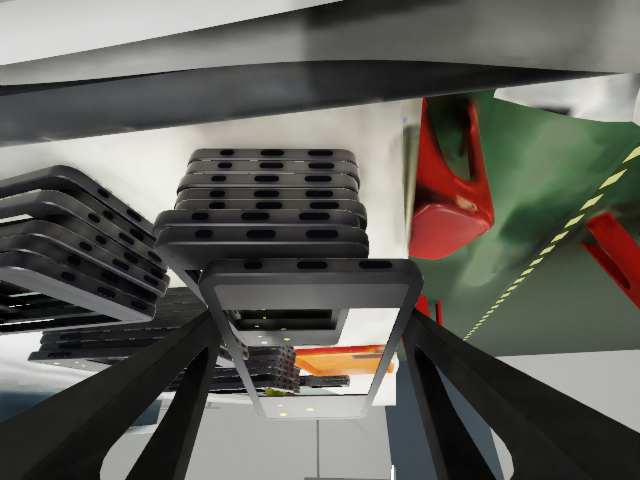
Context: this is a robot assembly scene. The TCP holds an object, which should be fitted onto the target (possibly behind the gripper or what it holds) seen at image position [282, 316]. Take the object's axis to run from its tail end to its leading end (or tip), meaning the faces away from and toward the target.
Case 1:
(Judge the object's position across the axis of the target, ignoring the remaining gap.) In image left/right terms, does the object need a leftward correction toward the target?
Yes
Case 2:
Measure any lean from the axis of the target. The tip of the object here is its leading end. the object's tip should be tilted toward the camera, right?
yes
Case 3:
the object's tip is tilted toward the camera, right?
no
